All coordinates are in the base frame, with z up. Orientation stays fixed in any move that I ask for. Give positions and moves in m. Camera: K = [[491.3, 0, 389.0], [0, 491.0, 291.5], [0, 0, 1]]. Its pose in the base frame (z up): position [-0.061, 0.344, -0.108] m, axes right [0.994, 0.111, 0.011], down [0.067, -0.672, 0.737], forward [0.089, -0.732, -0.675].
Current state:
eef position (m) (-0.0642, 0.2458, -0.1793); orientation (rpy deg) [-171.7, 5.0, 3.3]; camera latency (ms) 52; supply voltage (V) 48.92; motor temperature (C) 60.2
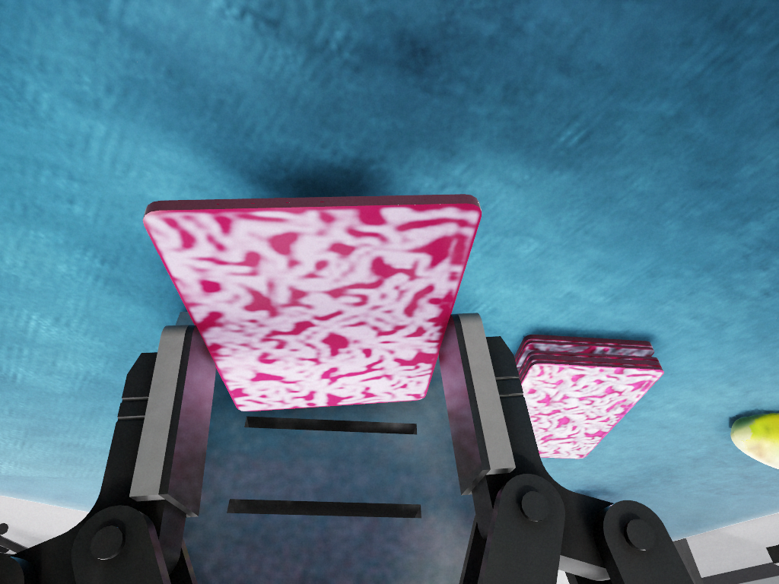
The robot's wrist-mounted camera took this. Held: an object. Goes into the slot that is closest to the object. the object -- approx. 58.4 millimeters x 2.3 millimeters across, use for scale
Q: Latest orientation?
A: [-171.7, 5.0, 3.3]

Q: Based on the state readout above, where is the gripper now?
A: (-0.0642, 0.2458, -0.1793)

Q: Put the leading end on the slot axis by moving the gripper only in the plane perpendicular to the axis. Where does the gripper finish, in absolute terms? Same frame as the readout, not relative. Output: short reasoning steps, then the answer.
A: Now at (-0.0642, 0.2458, -0.1793)
Move by (0.0001, 0.0000, -0.0030)
x: -0.0642 + 0.0001 = -0.0641
y: 0.2458 + 0.0000 = 0.2458
z: -0.1793 - 0.0030 = -0.1823
Answer: (-0.0641, 0.2458, -0.1823)
